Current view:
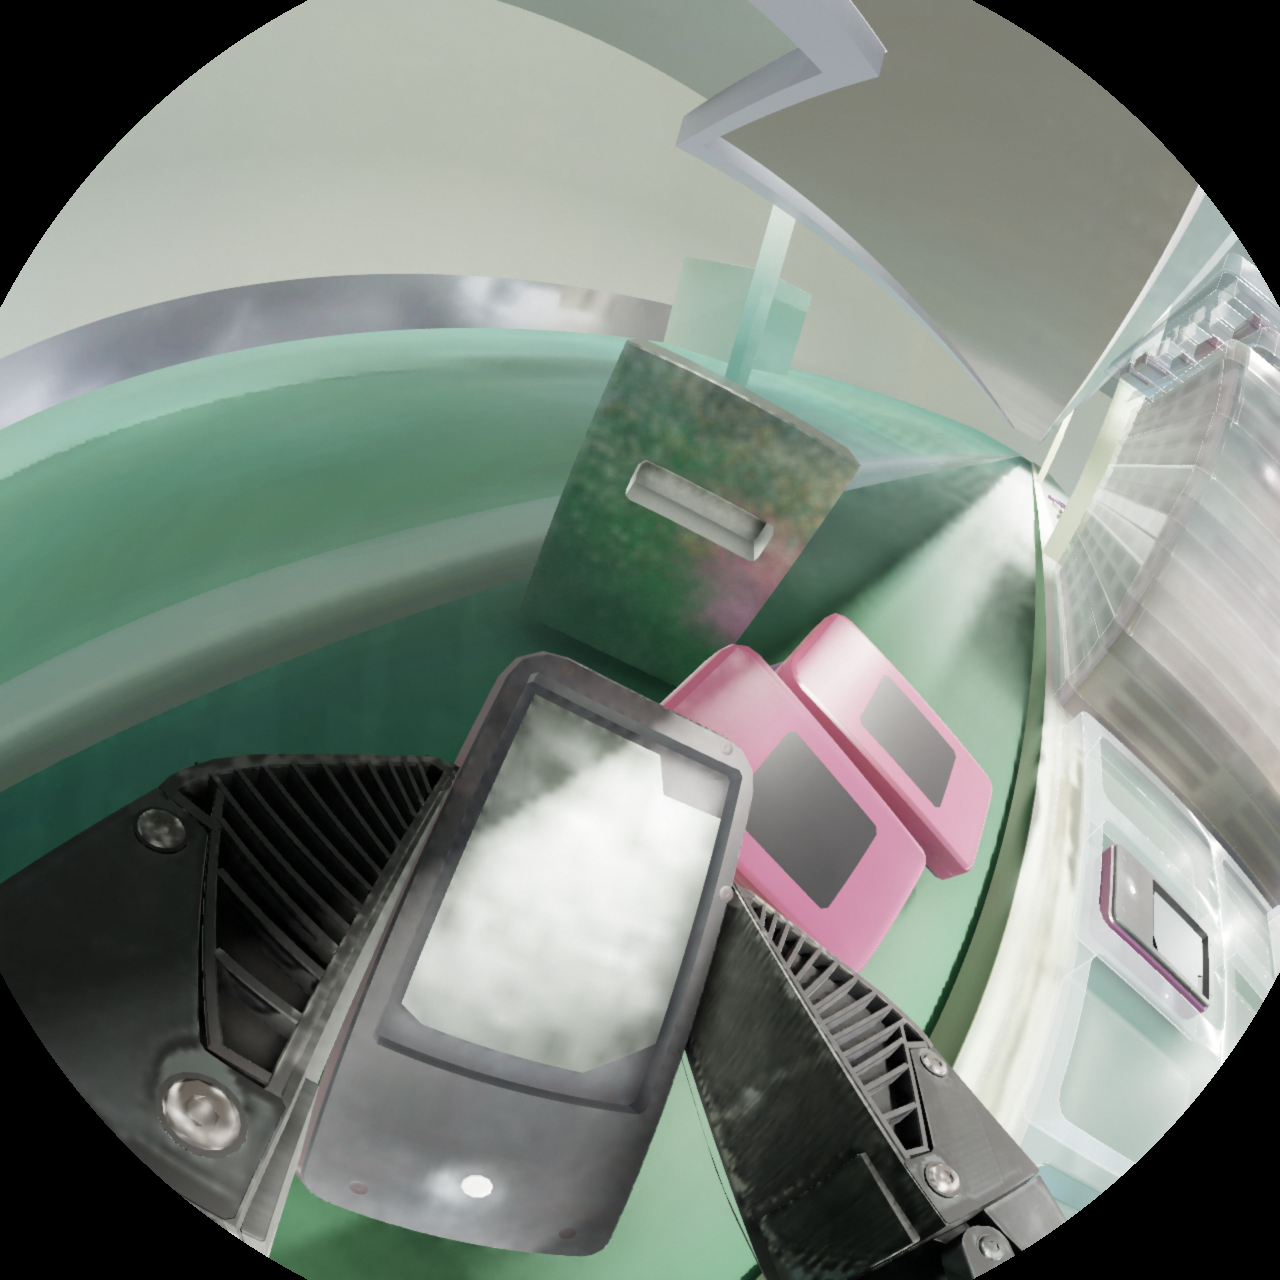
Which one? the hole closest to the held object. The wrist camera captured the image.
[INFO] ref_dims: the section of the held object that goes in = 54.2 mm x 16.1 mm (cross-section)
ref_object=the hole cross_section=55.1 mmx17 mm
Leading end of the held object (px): (638, 707)
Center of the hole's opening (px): (700, 511)
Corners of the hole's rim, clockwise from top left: (641, 457), (777, 528), (754, 563), (622, 496)
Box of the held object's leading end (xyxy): [533, 645, 737, 758]
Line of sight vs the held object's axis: 62°
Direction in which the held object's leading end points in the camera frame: [0.29, -0.77, 0.57]
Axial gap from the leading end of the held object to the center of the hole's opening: 99.2 mm
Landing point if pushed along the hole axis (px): (691, 518)
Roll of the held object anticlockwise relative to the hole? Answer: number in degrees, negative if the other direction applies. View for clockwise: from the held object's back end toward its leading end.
-5
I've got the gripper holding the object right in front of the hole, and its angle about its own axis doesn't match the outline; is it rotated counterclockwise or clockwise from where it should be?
It's rotated 5° clockwise from where it should be.
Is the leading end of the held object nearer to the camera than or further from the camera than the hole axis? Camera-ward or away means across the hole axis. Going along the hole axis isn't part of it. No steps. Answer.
Further
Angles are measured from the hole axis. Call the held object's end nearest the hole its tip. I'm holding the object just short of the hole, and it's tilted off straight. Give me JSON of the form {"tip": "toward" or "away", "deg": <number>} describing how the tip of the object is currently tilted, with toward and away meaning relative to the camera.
{"tip": "toward", "deg": 17}
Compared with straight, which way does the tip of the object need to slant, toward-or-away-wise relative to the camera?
Away from the camera
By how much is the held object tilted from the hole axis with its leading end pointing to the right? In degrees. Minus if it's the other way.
3
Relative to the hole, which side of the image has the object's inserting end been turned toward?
Right
